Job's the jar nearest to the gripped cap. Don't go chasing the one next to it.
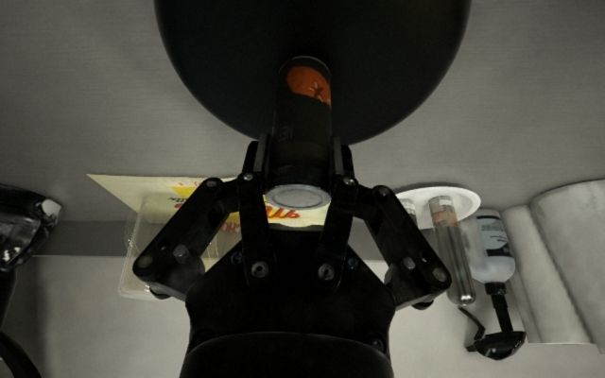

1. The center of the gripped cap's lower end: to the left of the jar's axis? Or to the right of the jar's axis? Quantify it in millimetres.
left, 0.7 mm
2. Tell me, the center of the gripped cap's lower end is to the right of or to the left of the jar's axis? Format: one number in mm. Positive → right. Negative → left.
-0.7
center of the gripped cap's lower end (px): (298, 180)
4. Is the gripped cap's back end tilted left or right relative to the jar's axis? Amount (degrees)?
0 deg
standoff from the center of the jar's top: 4.0 mm
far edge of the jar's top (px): (299, 188)
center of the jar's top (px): (300, 173)
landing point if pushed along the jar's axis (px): (298, 174)
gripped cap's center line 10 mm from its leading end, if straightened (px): (297, 194)
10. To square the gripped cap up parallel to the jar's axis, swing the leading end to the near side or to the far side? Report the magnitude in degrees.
far side, 6 deg
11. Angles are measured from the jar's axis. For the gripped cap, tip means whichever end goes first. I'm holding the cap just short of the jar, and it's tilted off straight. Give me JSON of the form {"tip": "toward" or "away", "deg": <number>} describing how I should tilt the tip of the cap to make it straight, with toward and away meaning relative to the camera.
{"tip": "away", "deg": 6}
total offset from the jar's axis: 2.3 mm
